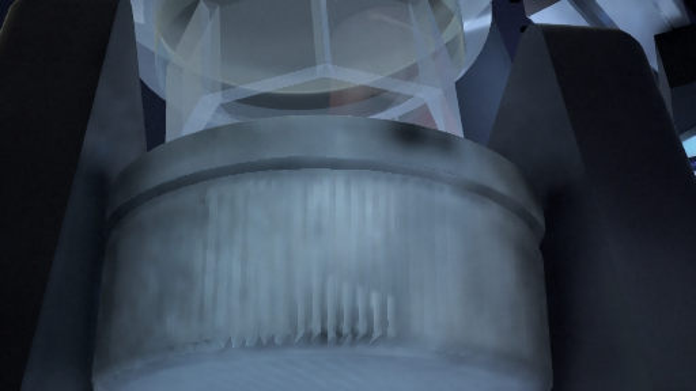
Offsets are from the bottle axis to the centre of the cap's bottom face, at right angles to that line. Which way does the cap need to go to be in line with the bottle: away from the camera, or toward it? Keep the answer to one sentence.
It needs to go away from the camera.
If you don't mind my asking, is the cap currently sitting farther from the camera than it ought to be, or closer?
closer
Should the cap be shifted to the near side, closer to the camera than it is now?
No
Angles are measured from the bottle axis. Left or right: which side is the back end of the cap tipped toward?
Left
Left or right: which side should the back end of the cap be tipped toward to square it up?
Right
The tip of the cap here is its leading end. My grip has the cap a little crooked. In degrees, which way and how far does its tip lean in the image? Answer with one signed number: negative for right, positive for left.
-4°
